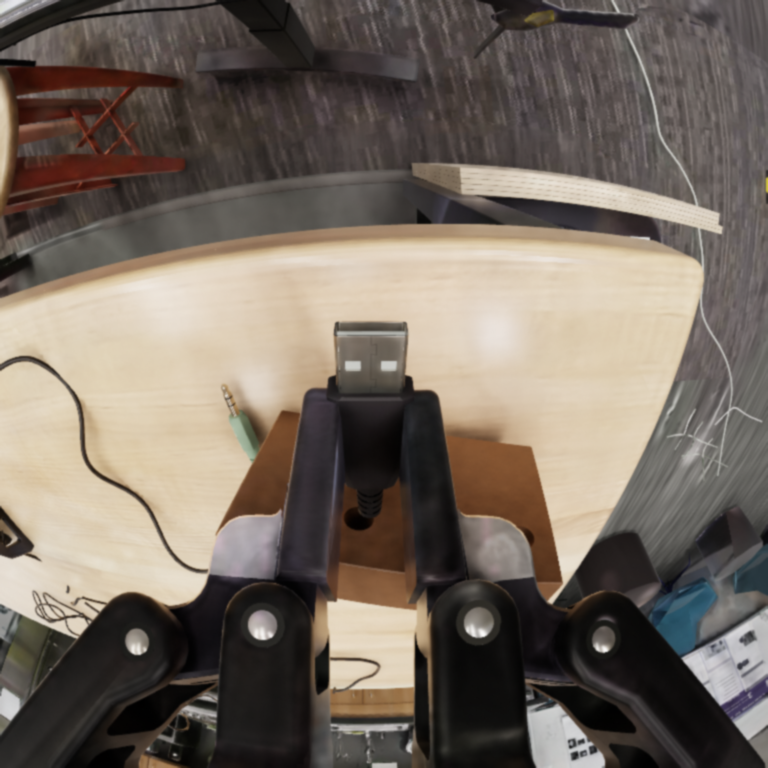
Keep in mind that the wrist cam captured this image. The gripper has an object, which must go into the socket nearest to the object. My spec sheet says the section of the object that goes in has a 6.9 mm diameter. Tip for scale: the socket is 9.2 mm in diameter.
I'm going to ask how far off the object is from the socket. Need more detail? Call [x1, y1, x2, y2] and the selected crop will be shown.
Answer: [260, 430, 470, 640]
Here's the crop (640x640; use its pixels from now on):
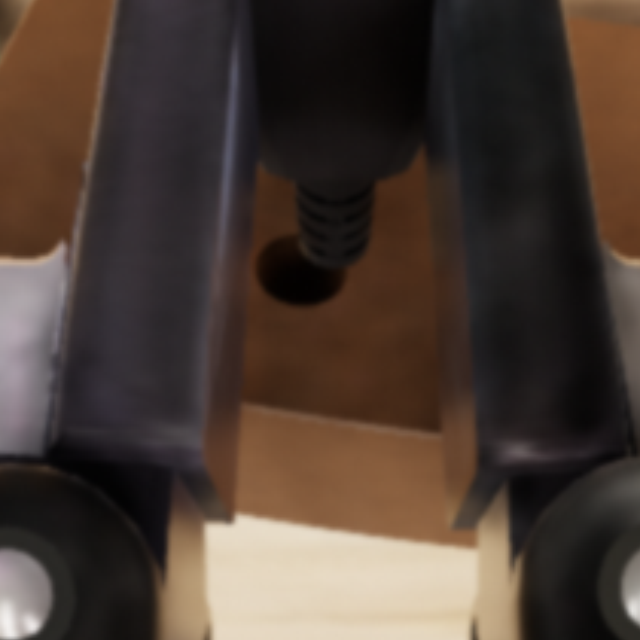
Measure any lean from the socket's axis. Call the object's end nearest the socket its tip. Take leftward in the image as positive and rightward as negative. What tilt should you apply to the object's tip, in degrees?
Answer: 3°
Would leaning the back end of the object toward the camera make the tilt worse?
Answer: Yes
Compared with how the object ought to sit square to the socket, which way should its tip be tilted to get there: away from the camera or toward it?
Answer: Toward it
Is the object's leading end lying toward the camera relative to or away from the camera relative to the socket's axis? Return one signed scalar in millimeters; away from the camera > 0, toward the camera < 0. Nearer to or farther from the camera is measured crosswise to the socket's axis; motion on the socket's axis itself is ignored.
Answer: -5.8
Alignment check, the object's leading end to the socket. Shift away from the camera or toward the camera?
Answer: Away
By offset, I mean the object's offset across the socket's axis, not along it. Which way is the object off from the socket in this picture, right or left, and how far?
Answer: Right, 2.9 mm
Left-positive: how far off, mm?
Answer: -2.9 mm
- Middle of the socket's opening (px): (301, 269)
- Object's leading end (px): (334, 240)
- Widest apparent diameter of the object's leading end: 72 px
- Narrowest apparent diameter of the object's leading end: 61 px
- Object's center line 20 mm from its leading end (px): (334, 109)
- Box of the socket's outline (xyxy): [255, 234, 347, 306]
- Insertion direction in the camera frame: [-0.10, 0.84, 0.54]
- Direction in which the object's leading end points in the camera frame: [-0.03, 0.75, 0.66]
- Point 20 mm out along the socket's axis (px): (313, 134)
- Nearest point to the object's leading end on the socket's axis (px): (308, 188)
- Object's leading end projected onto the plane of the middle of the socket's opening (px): (325, 319)
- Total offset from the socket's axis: 6.5 mm
